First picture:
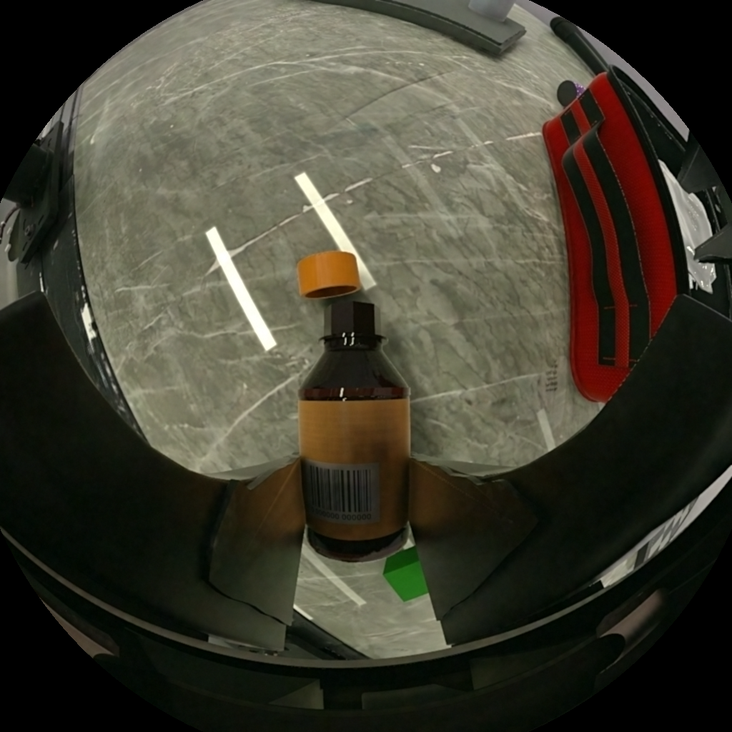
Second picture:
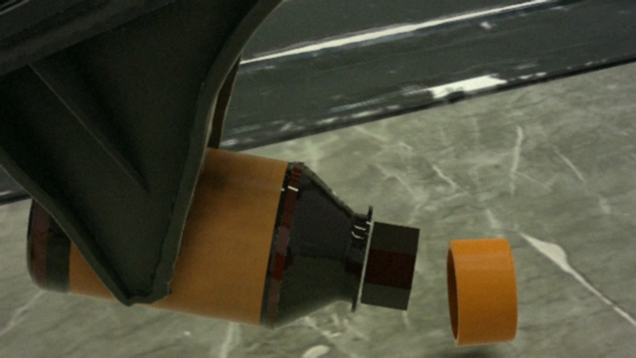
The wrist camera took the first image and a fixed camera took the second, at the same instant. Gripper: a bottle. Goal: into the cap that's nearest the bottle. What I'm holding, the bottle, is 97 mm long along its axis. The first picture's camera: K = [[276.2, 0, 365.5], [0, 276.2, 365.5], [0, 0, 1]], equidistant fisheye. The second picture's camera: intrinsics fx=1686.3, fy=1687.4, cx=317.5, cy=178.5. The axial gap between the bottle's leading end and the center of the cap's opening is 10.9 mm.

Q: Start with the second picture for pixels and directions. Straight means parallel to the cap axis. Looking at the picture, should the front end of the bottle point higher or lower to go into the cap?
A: higher

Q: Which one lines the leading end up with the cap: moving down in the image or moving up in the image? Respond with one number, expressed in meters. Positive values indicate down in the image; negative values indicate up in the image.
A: 0.0073

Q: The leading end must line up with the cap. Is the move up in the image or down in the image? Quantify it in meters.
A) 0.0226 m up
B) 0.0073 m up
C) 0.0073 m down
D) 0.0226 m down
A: C

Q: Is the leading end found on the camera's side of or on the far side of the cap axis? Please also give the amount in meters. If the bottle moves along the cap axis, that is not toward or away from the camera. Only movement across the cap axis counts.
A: Camera's side, 0.0133 m

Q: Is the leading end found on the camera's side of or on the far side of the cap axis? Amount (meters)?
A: Camera's side, 0.0133 m

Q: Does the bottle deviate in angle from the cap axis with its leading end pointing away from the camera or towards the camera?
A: Towards
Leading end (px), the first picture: (352, 309)
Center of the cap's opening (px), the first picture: (330, 292)
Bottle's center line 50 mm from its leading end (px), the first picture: (354, 433)
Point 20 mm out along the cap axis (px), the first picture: (337, 335)
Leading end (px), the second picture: (413, 267)
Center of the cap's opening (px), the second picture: (452, 293)
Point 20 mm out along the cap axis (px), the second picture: (377, 298)
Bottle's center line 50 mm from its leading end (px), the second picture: (222, 234)
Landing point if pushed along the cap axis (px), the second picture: (455, 265)
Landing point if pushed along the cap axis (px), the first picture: (348, 283)

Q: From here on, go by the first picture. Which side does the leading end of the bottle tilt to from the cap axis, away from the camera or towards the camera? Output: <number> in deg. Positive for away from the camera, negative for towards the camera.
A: 11

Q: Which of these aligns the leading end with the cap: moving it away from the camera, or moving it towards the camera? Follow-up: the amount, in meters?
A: Away, 0.0129 m
